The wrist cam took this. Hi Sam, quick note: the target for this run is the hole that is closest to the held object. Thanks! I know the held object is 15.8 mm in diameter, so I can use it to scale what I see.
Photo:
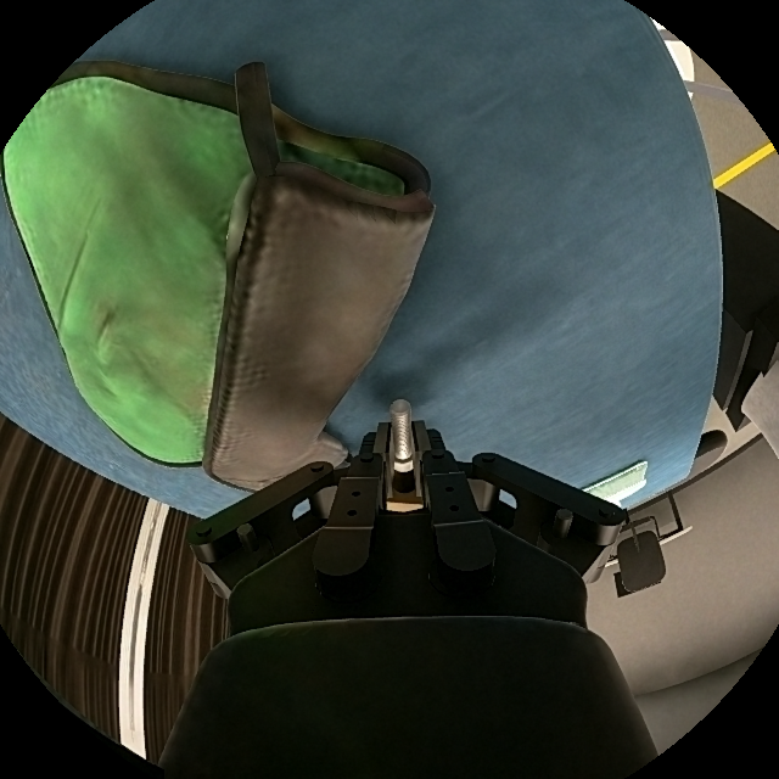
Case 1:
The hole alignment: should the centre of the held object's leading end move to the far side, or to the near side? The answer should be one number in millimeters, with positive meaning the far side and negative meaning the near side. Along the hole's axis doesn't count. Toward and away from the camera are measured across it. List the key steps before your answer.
Leading end at (403, 460), hole at (405, 479)
Gap along the axis ≈ 2.3 mm
Pushed straight in, it lands at (404, 462)
Its miss has a component of 16.3 px to the far side
Scale that way ≈ 1.54 px/mm
Offset = 16.3 / 1.54 = 10.6 mm
Final answer: -10.6
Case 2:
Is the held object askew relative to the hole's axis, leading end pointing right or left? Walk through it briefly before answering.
Leading end at (403, 460)
30 mm back along its center line: (401, 431)
If it were straight, that would be at (393, 434)
The difference has a component of 9.3 px right
At about 2.0 px/mm, that's 9.3 / 2.0 = 4.6 mm
Its tail end leans asin(4.6 / 30) = 9° that way, so its leading end points left
Final answer: left
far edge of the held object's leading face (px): (398, 449)
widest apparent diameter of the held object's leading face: 27 px
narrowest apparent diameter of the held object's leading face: 23 px
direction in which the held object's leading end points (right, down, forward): [0.06, 0.68, 0.73]
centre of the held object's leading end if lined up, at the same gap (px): (404, 478)
